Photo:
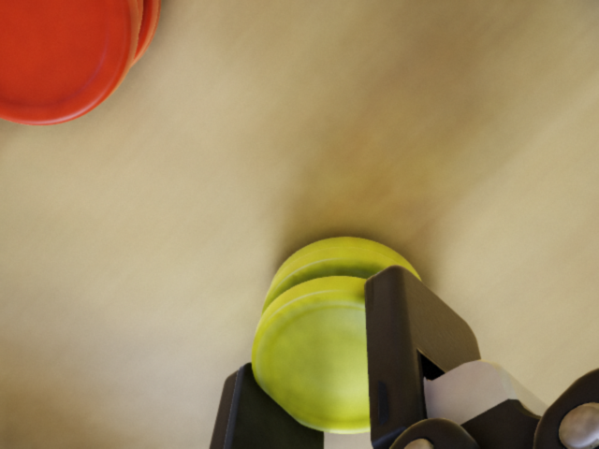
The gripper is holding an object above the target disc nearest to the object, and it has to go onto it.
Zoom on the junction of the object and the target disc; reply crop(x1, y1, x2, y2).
crop(210, 169, 490, 449)
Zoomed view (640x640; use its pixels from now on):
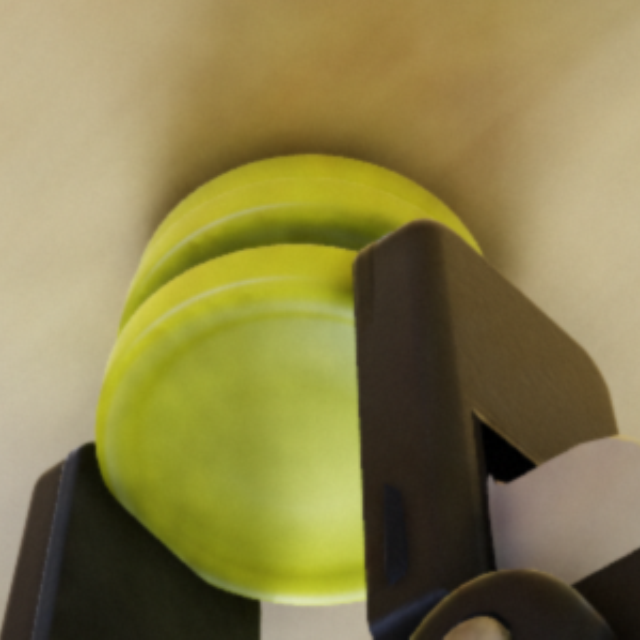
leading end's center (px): [302, 409]
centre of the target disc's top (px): [307, 379]
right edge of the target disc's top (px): [507, 391]
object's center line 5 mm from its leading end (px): [300, 450]
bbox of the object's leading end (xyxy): [103, 239, 505, 560]
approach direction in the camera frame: [0.08, -0.42, 0.90]
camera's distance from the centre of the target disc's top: 13.1 cm
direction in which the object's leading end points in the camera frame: [0.09, -0.47, 0.88]
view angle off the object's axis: 38 deg
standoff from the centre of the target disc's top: 3.7 mm
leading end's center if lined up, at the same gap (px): [306, 406]
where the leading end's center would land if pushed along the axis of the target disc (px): [304, 382]
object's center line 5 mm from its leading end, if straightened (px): [300, 447]
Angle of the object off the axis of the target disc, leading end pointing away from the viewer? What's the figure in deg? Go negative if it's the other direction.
-4
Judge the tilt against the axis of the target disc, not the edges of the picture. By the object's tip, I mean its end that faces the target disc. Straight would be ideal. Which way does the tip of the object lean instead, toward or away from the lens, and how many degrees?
Toward the lens, 4°
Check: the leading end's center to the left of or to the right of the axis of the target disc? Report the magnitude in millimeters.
left, 0.3 mm
